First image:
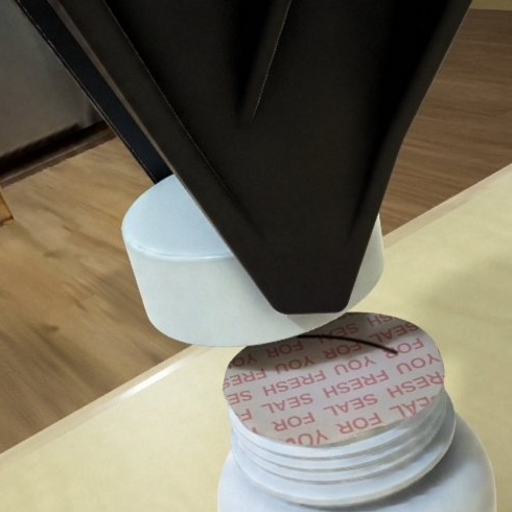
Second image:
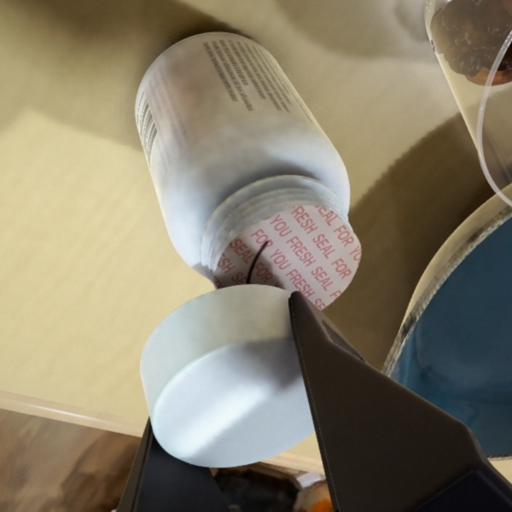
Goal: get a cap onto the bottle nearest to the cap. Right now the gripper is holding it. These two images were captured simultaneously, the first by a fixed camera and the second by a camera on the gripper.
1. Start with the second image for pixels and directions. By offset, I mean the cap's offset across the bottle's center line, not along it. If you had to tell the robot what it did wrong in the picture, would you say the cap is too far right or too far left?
I'd say it's too far left.
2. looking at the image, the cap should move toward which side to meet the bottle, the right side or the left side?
the right side
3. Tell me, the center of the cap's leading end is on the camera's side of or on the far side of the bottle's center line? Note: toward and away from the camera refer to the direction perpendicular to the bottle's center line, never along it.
Far side
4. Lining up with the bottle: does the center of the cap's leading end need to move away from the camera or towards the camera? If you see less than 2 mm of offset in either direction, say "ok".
Towards
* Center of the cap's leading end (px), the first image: (262, 278)
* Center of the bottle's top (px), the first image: (327, 371)
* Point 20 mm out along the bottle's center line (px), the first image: (308, 266)
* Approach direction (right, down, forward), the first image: [0.24, 0.78, 0.57]
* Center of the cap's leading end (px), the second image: (231, 353)
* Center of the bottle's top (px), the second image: (291, 271)
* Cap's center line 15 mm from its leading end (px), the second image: (247, 401)
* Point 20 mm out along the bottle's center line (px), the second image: (318, 329)
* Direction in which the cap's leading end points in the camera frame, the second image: [-0.25, -0.61, 0.76]
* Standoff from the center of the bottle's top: 8.1 mm
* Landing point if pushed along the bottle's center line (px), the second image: (223, 329)
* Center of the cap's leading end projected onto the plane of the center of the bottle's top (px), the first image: (270, 315)
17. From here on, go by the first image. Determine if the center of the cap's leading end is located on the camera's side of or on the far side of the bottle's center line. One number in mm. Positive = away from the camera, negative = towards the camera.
21.8
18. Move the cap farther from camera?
No
